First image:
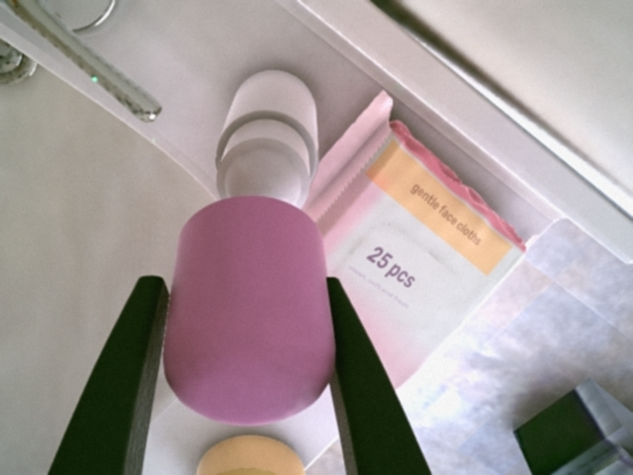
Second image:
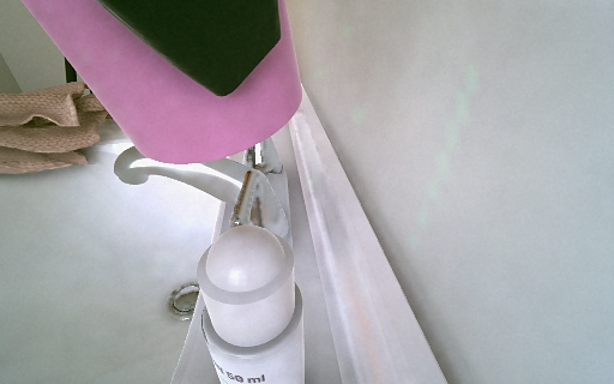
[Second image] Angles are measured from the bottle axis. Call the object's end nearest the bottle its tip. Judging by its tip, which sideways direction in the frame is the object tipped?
Right
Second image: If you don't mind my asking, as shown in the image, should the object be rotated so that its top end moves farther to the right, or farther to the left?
Its top end should move 13° farther to the right.
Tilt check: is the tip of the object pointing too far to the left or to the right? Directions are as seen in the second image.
right
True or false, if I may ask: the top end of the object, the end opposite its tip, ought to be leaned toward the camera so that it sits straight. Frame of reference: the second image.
False
